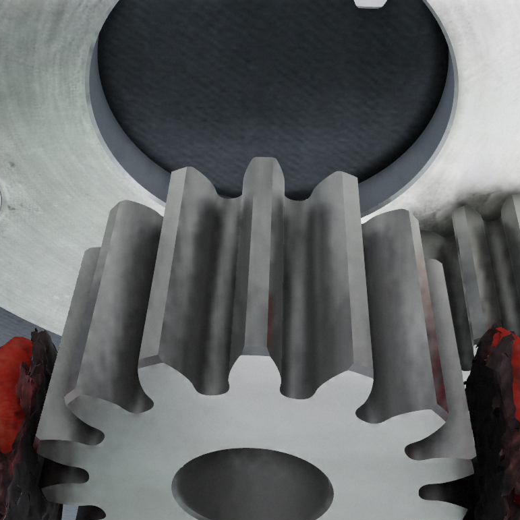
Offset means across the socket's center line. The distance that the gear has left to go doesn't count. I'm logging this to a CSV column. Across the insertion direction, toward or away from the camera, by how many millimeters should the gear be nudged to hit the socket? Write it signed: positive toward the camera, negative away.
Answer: 3.3

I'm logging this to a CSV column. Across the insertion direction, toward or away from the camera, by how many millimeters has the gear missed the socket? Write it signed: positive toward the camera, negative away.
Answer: -3.3

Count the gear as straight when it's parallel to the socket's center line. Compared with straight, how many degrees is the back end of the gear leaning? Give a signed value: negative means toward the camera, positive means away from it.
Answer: -4.6°
